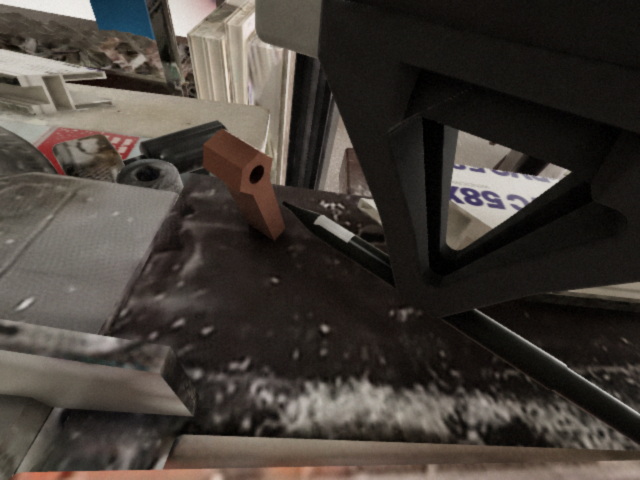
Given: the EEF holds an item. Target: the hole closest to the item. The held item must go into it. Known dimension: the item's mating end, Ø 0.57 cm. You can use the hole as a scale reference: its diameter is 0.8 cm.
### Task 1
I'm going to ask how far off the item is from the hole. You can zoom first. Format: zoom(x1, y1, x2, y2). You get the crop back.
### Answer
zoom(220, 140, 340, 260)
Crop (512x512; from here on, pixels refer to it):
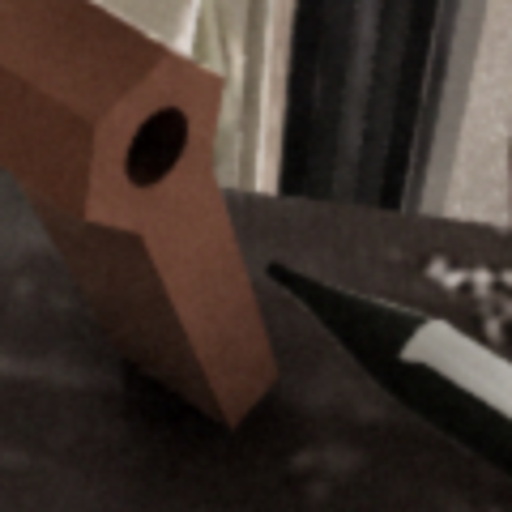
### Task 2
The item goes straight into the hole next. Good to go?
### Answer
No. Tilt the item's rear end 4 degrees away from the camera, pivoting on its leading end. Move the item 3.7 mm up in the image and 8.8 mm towards the camera. Then guide it straight in.
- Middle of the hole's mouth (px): (157, 147)
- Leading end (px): (271, 268)
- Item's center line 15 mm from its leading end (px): (392, 346)
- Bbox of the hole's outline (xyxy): [125, 107, 187, 187]
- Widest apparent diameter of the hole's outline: 89 px
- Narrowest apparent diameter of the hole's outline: 50 px
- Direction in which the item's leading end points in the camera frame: [-0.78, -0.51, 0.36]
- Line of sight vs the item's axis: 59 degrees
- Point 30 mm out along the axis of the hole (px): (419, 314)
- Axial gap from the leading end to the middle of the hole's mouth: 11.7 mm
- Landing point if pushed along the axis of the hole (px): (179, 209)
